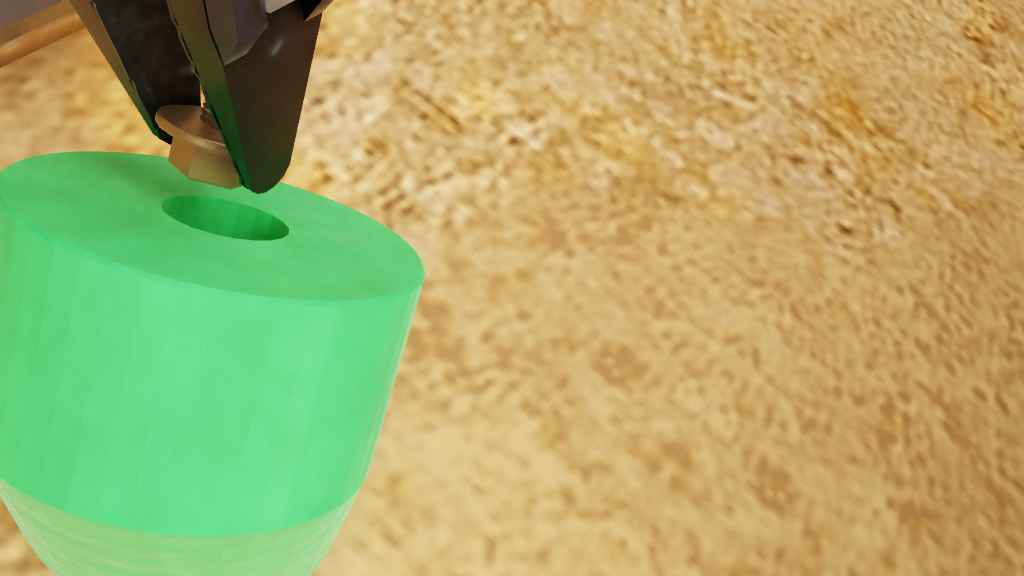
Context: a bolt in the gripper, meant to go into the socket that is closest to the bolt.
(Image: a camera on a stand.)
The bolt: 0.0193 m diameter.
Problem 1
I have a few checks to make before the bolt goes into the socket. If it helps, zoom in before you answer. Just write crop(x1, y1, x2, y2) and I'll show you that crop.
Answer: crop(0, 30, 370, 400)
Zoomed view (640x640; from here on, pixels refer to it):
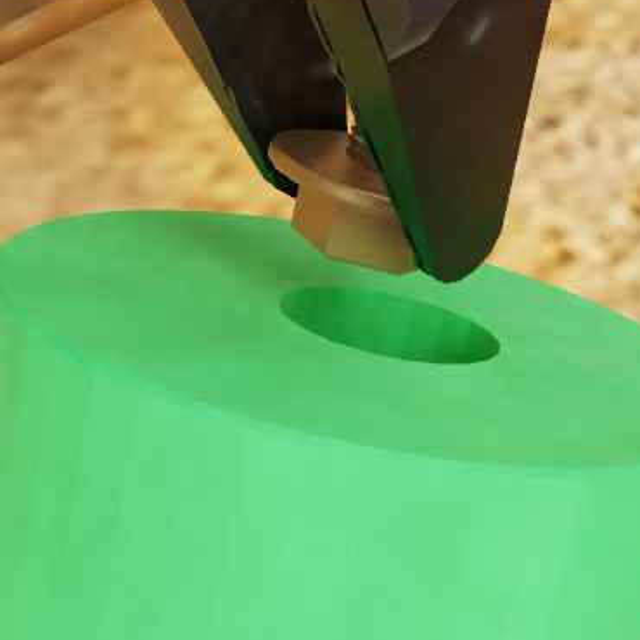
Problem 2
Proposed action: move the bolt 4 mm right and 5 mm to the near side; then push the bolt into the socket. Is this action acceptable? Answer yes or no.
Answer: No. That move goes the wrong way. Swing the bolt's rear end 3° to the far side, pivoting on its leading end. Move the bolt 4 mm right and 5 mm to the far side. Then push it straight in.
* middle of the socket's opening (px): [392, 324]
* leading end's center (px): [364, 249]
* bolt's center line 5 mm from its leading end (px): [377, 198]
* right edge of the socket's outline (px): [501, 347]
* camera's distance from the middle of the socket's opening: 16.2 cm
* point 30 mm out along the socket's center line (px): [459, 15]
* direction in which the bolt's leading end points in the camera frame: [-0.33, 0.89, 0.32]
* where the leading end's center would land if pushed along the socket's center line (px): [348, 329]
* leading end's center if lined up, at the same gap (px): [408, 246]
